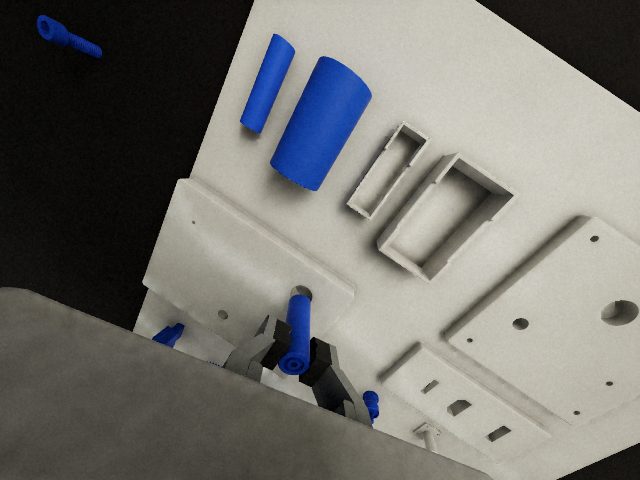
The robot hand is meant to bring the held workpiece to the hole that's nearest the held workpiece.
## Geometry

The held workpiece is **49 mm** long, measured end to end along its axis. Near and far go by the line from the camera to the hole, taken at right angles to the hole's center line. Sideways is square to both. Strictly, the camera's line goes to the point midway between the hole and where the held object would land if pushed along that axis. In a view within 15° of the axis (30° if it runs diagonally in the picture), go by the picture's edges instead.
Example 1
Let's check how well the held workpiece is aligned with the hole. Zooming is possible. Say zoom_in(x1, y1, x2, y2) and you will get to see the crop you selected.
zoom_in(230, 250, 340, 360)
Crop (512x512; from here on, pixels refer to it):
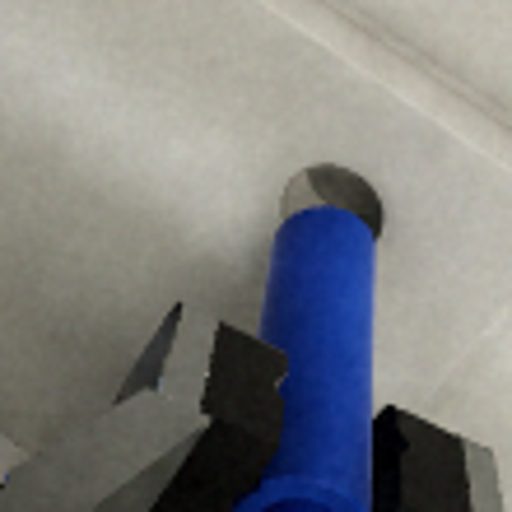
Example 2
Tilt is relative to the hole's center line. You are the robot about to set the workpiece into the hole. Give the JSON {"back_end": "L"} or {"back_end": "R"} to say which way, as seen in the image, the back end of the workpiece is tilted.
{"back_end": "R"}
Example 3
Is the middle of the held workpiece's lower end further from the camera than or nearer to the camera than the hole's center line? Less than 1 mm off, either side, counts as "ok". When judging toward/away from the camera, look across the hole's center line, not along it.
further
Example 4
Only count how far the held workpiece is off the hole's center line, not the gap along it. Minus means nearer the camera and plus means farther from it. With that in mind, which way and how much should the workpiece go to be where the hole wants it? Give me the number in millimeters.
-3 mm
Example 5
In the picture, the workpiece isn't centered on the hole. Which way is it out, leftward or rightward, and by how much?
Rightward, 1 mm
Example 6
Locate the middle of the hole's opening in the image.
(331, 212)
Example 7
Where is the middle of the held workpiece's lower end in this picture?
(324, 248)
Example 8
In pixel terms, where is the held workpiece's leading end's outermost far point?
(304, 286)
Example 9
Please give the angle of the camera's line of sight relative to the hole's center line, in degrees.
35
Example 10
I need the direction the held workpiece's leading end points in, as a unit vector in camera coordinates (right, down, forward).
[-0.03, -0.36, 0.93]
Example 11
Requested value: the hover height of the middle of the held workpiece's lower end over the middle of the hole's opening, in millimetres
5
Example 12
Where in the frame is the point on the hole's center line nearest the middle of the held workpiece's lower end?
(322, 229)
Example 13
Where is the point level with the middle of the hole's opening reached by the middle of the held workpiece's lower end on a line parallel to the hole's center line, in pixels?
(332, 231)
